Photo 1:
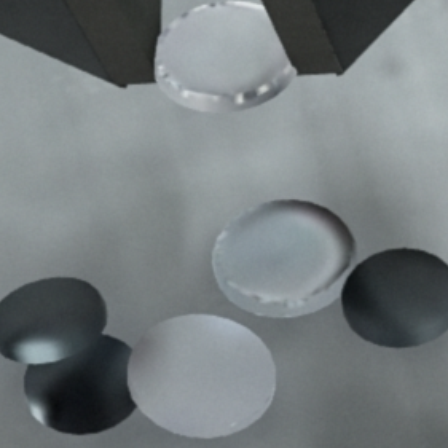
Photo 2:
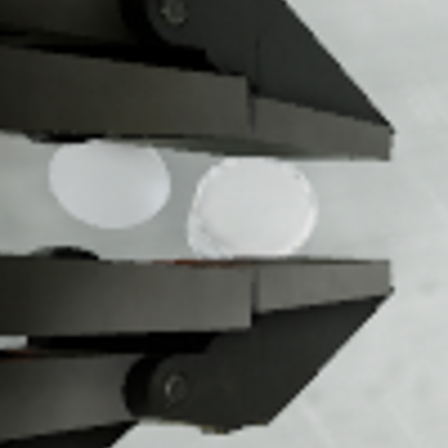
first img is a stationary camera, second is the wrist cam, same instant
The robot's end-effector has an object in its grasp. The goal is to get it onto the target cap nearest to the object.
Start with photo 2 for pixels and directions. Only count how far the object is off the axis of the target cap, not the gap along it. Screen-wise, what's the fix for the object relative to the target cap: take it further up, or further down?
Take it further down on the screen.
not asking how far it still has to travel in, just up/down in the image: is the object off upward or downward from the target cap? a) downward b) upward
b
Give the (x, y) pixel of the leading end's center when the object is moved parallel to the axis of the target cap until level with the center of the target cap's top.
[285, 202]
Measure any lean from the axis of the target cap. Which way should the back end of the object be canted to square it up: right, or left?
It should be canted left.
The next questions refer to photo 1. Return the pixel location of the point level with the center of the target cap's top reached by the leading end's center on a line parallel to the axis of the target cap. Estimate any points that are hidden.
[244, 201]
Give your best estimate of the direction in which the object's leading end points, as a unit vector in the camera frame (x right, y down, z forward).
[0.11, 0.72, 0.69]
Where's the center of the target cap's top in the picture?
[283, 249]
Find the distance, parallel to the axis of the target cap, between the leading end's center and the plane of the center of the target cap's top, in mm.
26.9 mm
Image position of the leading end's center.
[227, 62]
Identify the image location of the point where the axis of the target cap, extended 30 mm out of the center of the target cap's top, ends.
[265, 94]
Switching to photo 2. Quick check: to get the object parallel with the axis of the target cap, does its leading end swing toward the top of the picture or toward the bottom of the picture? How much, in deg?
up, 1°
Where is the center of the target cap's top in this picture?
[238, 229]
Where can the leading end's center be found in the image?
[258, 208]
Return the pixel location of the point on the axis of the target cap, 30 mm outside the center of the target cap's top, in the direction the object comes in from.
[199, 241]
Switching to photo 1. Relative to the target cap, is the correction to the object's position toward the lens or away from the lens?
Toward the lens
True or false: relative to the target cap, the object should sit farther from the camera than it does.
False
